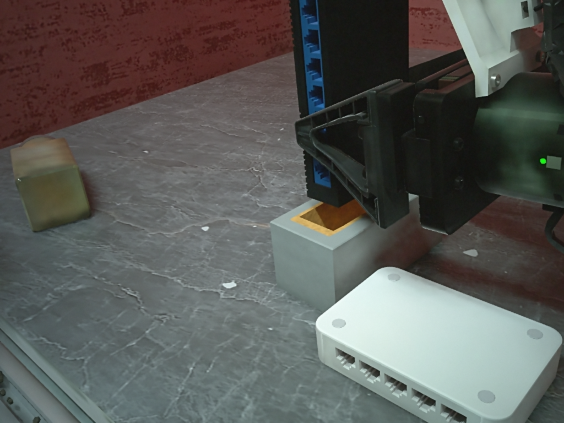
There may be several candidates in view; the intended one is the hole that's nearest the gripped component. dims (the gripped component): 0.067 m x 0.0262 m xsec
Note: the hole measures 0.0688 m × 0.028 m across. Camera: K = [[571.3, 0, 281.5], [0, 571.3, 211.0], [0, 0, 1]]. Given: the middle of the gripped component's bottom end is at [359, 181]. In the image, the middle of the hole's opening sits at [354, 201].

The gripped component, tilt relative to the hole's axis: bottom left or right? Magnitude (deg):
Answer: 1 deg right
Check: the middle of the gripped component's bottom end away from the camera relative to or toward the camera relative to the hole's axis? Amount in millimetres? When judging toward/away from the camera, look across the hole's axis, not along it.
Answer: 8 mm away
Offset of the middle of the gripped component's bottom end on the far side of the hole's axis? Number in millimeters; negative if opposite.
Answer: +8
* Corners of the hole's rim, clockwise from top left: [298, 216], [371, 176], [406, 187], [334, 231]
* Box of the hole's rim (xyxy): [298, 176, 406, 231]
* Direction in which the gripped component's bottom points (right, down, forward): [0.11, 0.88, 0.45]
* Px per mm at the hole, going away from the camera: 0.8
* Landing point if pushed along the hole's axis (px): [359, 195]
